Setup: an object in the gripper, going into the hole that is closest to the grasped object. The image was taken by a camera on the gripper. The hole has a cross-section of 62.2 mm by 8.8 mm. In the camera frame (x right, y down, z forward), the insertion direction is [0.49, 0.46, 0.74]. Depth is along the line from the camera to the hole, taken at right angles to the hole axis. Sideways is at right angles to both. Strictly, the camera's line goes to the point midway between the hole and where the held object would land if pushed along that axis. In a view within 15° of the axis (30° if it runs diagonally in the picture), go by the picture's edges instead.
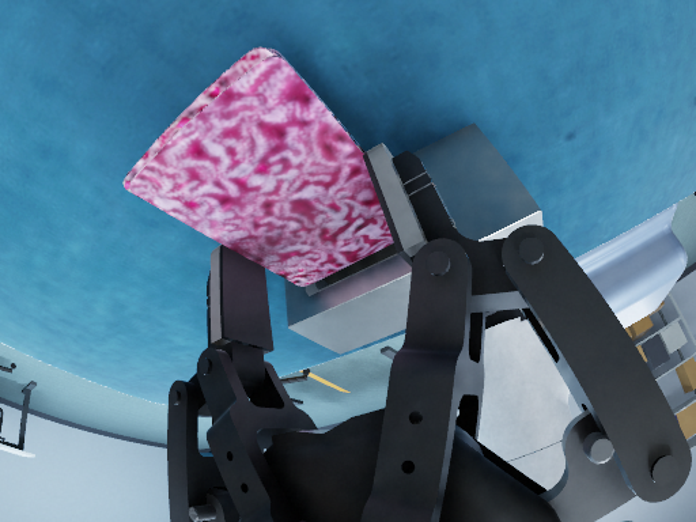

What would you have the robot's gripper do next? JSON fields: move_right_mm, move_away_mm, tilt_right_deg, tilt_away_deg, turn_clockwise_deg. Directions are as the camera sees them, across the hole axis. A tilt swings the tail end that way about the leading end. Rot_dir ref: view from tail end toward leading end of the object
{"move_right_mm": 5.4, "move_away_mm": 0.2, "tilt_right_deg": 4, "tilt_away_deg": 4, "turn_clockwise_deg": -1}
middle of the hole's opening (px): (374, 254)
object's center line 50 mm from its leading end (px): (277, 193)
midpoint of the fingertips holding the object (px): (305, 218)
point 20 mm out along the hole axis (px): (352, 230)
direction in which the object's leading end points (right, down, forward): [0.51, 0.37, 0.78]
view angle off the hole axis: 40°
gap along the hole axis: 7.9 mm
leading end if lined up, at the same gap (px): (366, 245)
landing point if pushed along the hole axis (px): (366, 263)
